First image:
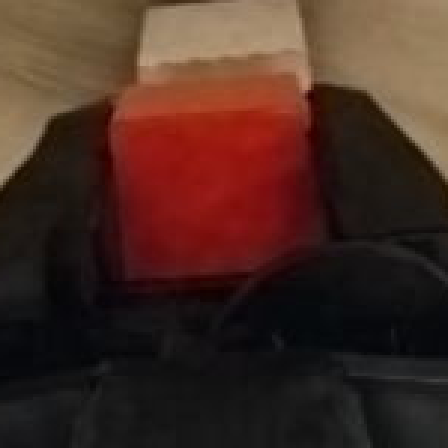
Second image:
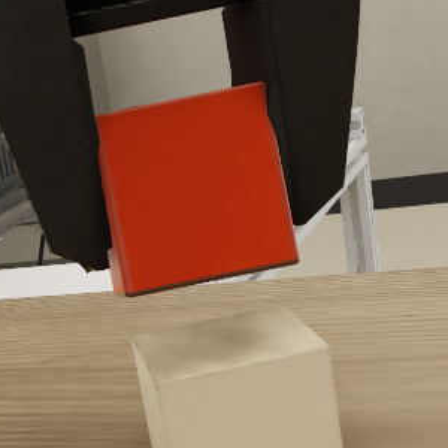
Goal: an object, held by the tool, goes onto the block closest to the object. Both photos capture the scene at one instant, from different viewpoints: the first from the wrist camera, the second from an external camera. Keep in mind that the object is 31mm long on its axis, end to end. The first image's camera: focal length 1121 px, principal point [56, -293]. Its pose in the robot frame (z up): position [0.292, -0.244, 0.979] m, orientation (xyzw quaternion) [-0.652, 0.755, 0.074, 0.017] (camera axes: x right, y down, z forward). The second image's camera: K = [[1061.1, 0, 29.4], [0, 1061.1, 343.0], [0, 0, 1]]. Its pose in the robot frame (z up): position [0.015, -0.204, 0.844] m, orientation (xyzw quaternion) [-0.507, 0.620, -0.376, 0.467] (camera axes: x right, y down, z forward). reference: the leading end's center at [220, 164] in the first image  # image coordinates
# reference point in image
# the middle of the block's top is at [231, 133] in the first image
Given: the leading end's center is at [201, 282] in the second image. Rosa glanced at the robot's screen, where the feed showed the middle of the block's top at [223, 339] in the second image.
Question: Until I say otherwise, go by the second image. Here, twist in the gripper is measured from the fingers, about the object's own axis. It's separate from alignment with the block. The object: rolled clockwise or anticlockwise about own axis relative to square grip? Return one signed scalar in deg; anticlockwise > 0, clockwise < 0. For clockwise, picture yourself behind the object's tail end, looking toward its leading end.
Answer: 0
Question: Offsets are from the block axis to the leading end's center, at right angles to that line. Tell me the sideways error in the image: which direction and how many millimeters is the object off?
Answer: Left, 2.2 mm
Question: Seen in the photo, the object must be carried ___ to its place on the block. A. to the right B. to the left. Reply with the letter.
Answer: A
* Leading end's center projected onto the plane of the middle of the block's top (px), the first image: [219, 133]
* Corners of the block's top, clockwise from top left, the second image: [129, 335], [283, 303], [331, 344], [153, 381]
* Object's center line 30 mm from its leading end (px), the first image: [219, 216]
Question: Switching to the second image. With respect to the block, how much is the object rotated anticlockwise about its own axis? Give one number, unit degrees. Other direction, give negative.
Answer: -1
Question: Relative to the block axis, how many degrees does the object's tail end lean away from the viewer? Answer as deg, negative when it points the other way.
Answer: 14
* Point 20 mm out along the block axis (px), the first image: [235, 191]
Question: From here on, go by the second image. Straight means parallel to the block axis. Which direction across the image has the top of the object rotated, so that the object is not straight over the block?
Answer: Left
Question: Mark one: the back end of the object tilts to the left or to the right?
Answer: left
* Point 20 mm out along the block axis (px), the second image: [206, 232]
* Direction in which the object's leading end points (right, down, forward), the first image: [0.15, 0.15, 0.98]
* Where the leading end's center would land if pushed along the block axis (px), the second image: [211, 341]
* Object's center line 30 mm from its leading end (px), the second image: [169, 115]
